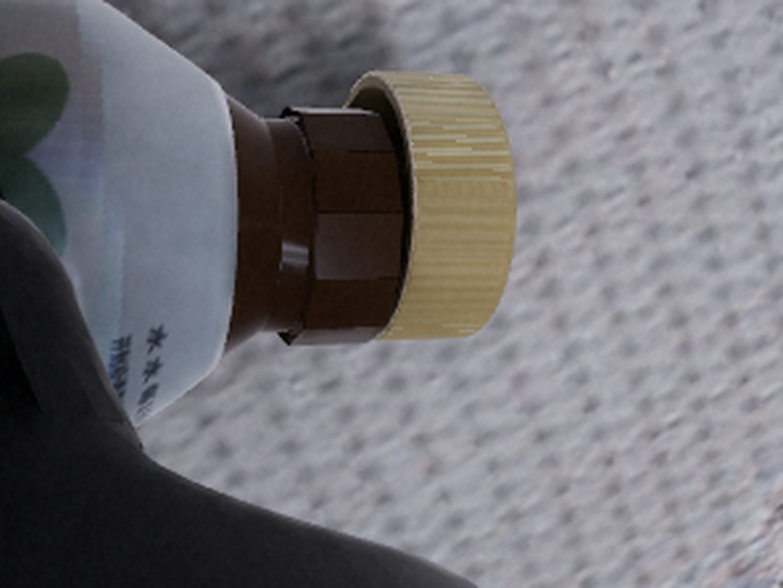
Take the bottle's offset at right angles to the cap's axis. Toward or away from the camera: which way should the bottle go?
Away from the camera
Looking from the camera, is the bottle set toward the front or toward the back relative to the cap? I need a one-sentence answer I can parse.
It is set toward the front.
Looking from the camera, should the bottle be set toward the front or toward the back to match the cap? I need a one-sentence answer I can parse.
It should be set toward the back.
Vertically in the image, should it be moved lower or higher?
Higher
